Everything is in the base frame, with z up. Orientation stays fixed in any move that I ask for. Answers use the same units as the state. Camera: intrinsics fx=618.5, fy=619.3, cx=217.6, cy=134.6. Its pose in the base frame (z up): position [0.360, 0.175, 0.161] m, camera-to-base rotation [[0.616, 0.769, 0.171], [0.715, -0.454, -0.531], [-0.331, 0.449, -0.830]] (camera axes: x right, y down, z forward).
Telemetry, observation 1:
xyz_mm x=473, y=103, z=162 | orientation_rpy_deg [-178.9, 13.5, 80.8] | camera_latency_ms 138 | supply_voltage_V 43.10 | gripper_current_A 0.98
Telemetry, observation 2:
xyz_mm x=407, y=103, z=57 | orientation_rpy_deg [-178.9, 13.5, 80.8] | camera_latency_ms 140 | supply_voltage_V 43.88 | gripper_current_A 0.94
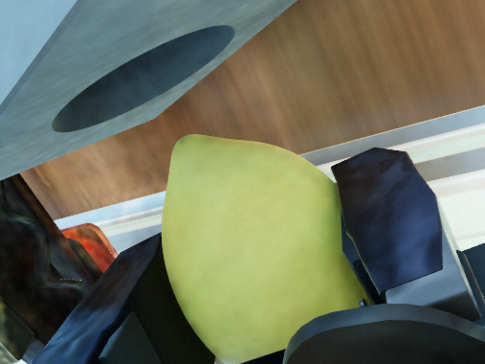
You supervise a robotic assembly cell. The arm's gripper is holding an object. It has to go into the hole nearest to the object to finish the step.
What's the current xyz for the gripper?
x=407, y=103, z=57
